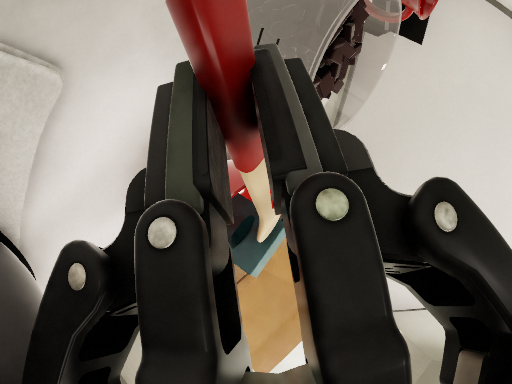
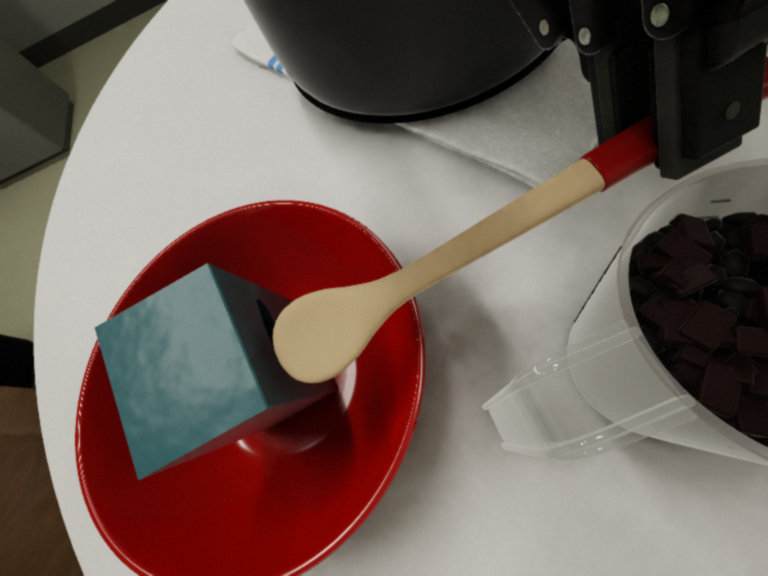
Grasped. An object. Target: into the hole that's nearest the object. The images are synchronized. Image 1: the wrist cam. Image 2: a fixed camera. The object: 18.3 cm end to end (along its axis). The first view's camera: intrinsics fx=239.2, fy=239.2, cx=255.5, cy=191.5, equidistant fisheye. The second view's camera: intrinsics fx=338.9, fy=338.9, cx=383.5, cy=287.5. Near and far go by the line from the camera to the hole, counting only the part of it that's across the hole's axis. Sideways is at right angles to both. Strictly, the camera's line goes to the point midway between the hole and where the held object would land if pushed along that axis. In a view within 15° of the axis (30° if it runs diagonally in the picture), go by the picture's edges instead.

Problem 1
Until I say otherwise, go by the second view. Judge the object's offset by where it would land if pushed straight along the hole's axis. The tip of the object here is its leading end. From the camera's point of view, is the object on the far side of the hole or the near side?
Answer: The near side
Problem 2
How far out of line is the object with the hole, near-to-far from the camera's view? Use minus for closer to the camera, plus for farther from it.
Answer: -23 mm
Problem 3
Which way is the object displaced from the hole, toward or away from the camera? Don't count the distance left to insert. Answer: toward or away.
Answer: toward
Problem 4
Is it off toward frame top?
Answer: No
